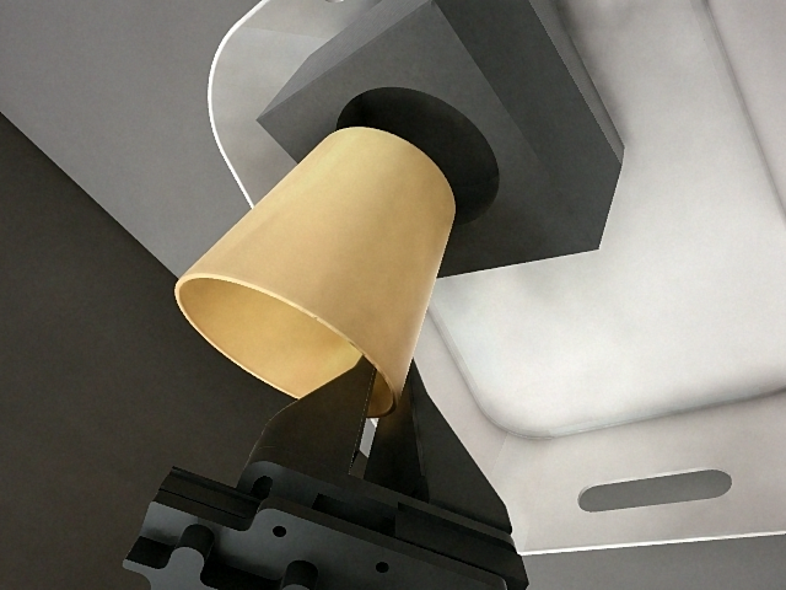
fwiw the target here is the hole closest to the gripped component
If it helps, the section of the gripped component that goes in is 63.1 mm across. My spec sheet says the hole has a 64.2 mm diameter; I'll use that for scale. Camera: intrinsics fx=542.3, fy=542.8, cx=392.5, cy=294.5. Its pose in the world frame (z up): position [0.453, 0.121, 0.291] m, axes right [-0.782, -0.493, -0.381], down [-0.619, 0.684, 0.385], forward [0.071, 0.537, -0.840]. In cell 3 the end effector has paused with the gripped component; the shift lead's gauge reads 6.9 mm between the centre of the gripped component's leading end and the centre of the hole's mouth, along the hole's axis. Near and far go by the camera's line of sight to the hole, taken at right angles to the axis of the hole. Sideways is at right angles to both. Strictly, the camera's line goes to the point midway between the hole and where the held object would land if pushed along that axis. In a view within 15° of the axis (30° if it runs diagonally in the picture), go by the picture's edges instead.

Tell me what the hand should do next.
Shift the gripped component 5.0 mm right and 11.6 mm to the near side. Then push it straight in.
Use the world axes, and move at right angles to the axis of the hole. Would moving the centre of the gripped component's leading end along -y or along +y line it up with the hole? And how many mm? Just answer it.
10.5 mm -y
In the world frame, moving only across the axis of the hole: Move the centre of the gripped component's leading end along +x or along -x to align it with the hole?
-x
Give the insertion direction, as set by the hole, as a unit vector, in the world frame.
[0.21, -0.46, -0.86]
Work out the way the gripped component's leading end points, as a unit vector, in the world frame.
[0.20, -0.47, -0.86]
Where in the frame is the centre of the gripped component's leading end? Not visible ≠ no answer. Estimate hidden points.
[385, 188]
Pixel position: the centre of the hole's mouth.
[414, 164]
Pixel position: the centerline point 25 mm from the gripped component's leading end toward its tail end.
[356, 235]
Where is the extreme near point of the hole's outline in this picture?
[450, 104]
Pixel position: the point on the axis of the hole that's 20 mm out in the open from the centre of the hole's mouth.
[392, 202]
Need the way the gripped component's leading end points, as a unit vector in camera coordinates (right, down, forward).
[0.40, -0.77, 0.49]
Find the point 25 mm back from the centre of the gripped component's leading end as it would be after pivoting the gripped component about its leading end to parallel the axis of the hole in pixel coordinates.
[357, 236]
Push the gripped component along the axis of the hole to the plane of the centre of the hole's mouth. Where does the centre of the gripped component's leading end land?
[392, 176]
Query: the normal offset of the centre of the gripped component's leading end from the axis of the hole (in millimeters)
12.7
